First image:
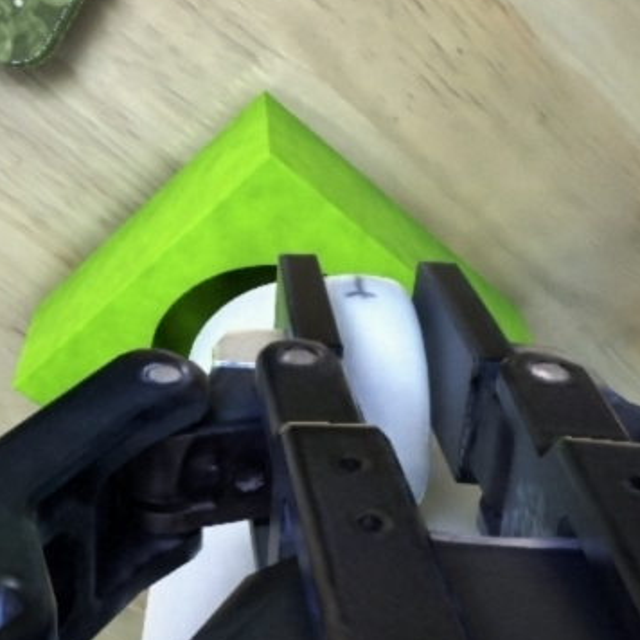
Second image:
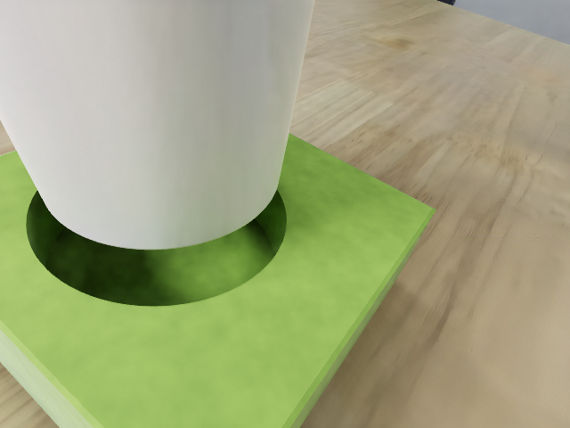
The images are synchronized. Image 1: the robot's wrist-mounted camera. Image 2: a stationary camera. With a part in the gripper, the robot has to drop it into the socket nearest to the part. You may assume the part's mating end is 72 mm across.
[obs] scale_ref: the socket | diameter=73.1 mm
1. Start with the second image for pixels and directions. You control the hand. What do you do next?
Swing the part's back end 5° right, pivoting on its leading end. Shift the part 9.3 mm closer to the camera. Then push it straight in.
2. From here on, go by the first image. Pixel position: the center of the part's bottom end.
(302, 376)
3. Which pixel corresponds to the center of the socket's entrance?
(270, 364)
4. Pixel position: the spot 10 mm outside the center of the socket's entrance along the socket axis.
(271, 387)
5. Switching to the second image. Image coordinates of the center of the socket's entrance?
(167, 204)
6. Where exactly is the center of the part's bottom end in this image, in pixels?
(168, 171)
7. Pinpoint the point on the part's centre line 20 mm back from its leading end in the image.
(161, 112)
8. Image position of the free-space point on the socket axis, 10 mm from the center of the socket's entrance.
(166, 177)
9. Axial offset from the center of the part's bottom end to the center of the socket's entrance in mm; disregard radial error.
5.2 mm
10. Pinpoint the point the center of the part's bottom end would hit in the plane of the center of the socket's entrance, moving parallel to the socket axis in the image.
(168, 185)
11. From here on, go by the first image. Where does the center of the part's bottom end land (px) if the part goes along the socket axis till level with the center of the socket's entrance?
(301, 364)
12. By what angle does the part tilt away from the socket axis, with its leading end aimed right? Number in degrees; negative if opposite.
-1
